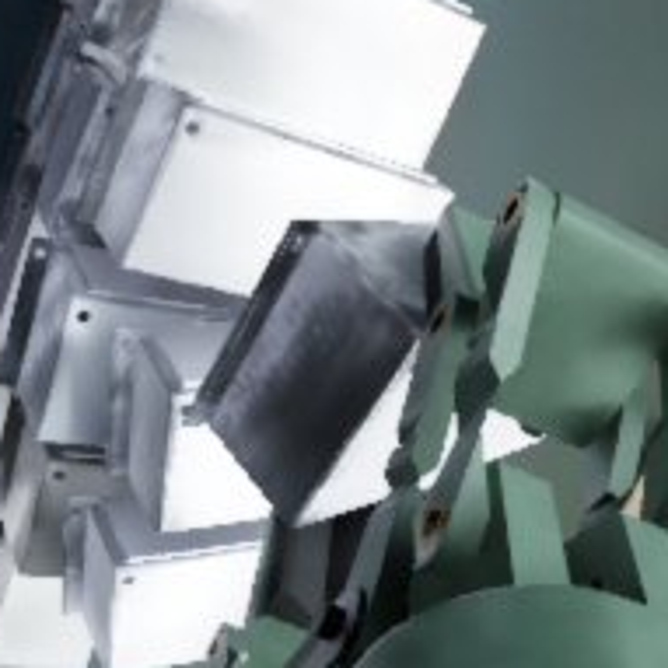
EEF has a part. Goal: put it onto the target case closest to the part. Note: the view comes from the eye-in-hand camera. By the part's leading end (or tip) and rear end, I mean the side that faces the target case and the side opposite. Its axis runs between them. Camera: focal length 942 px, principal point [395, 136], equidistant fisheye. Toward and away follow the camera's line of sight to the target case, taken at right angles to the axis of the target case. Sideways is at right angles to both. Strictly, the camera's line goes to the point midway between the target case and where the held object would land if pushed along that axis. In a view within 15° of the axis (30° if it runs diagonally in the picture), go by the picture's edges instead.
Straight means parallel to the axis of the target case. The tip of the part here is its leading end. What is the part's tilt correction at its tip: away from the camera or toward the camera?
The tip needs 22° away from the camera.

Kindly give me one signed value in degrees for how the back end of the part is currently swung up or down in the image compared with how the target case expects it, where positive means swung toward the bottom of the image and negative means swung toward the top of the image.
+2°

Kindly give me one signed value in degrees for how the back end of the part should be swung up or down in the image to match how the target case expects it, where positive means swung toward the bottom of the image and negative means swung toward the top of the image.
-2°

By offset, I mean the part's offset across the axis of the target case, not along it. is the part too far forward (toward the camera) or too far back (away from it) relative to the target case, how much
too far forward, 9.9 mm

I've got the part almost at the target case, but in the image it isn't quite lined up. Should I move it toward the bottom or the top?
bottom

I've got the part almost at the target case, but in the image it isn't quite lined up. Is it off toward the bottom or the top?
top

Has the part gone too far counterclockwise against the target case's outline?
Yes

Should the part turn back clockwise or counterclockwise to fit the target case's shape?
clockwise

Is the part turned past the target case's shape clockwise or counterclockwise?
counterclockwise
